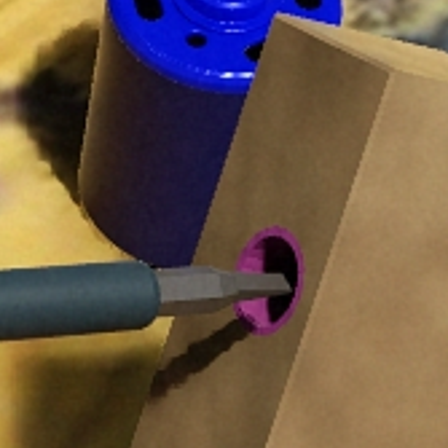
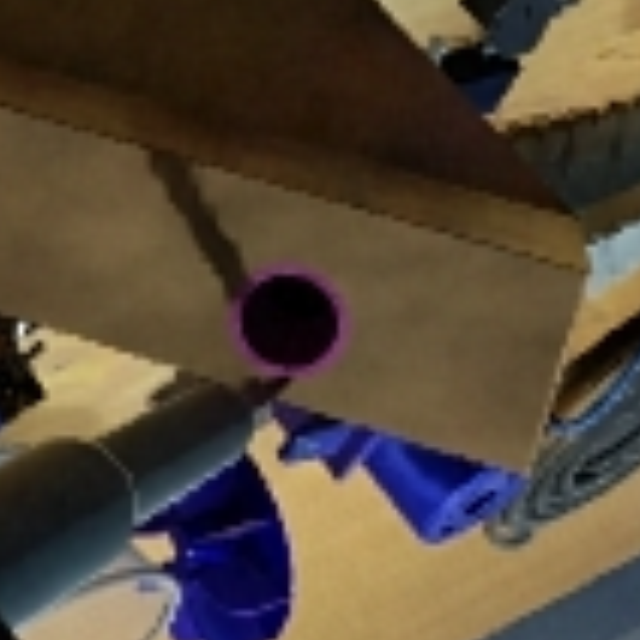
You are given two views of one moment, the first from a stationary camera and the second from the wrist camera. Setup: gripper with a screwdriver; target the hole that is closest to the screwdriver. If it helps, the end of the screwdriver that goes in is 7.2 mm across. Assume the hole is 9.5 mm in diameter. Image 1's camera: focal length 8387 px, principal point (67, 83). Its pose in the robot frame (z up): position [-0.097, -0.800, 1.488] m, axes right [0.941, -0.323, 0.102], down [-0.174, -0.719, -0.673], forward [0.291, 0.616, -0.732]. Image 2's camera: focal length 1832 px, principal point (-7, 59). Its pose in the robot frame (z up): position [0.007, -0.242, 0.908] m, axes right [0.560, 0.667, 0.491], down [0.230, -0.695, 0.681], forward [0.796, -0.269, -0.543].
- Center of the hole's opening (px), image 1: (267, 281)
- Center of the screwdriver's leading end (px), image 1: (286, 283)
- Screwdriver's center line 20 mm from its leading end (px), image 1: (122, 296)
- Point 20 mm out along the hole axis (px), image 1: (118, 249)
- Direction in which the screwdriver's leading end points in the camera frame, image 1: [0.84, -0.05, 0.54]
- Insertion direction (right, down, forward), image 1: [0.77, 0.17, 0.61]
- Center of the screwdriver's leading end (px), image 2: (284, 383)
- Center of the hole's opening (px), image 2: (288, 321)
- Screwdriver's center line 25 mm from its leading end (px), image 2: (187, 439)
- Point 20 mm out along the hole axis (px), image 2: (266, 382)
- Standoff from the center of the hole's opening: 2.1 mm
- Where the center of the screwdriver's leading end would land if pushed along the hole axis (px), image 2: (286, 377)
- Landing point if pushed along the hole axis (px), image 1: (302, 286)
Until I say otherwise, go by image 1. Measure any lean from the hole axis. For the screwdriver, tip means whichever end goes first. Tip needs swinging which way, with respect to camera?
Away from the camera.
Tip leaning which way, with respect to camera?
Toward the camera.
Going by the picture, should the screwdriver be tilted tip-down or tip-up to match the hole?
tip-down
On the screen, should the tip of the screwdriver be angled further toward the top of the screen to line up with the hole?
No
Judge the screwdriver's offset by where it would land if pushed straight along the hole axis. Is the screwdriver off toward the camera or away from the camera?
toward the camera
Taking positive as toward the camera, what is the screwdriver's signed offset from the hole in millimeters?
+5.6 mm
